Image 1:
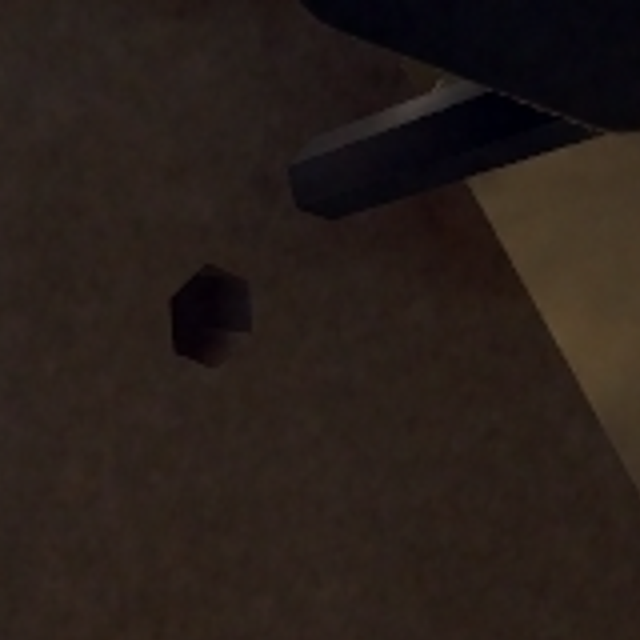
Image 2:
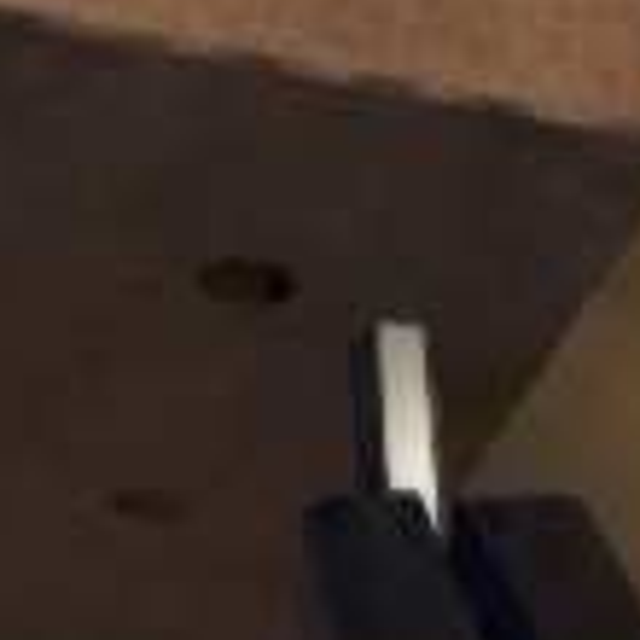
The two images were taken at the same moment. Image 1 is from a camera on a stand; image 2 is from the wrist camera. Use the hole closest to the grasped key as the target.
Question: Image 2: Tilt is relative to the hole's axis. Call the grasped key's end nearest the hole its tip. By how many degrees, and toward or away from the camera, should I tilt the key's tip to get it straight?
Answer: 12.1 degrees, toward the camera.
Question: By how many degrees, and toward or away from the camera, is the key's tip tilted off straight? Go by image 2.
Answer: 12.1 degrees, away from the camera.
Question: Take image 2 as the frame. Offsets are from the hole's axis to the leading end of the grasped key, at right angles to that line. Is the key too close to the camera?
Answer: Yes.
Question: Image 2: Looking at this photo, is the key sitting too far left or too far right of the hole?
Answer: It's sitting too far right.
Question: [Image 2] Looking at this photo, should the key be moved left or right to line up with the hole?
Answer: It should be moved left.
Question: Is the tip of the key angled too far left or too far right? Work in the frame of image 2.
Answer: Too far left
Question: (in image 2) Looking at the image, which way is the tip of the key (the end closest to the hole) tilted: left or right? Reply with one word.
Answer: left
